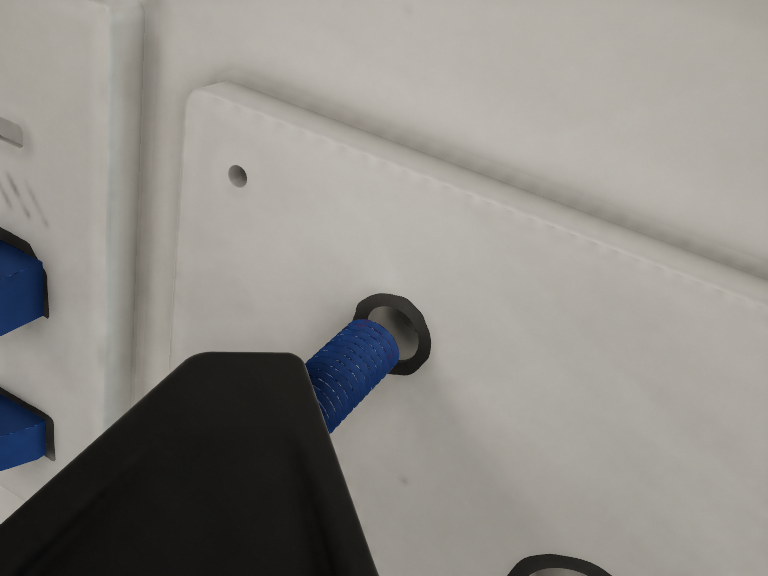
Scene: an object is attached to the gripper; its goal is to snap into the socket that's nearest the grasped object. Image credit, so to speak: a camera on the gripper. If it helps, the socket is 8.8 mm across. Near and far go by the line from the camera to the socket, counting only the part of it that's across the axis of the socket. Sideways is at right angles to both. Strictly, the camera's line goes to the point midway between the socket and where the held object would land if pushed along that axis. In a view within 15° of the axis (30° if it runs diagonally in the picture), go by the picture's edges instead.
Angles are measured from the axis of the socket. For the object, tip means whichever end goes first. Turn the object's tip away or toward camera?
away
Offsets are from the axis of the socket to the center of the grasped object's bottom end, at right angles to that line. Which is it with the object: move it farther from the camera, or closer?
Move it farther from the camera, 4.5 mm.
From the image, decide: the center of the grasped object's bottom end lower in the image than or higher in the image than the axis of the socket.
higher
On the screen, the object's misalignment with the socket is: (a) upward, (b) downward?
(a) upward
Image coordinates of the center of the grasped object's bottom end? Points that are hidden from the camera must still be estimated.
(372, 344)
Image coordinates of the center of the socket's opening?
(390, 334)
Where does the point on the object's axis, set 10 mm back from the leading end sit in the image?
(327, 387)
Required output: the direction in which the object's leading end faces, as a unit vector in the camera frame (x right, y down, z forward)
[0.52, -0.45, 0.72]
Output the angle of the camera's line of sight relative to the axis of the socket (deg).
38°
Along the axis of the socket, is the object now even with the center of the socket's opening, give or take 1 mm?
no
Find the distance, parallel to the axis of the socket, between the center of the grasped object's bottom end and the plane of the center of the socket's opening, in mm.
9.9 mm
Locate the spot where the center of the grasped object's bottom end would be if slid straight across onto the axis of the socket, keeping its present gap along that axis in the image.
(355, 365)
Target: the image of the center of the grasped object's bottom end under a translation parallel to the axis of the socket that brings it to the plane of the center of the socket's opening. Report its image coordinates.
(406, 314)
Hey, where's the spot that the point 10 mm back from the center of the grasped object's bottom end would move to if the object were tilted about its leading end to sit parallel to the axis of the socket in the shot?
(331, 380)
